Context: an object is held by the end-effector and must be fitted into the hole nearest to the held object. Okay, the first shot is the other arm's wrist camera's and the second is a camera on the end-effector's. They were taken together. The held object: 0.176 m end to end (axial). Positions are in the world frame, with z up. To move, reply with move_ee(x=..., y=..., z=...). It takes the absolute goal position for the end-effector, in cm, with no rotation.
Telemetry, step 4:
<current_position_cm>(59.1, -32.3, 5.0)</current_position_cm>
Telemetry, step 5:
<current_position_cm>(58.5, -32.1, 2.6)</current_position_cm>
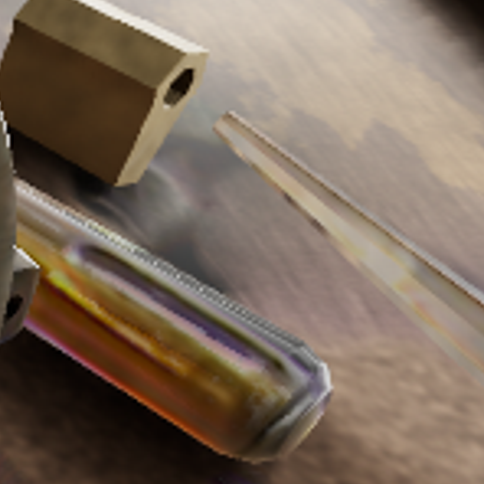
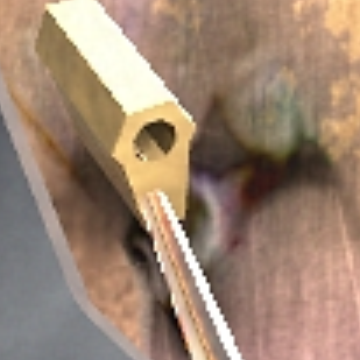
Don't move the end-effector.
move_ee(x=58.5, y=-32.1, z=2.6)
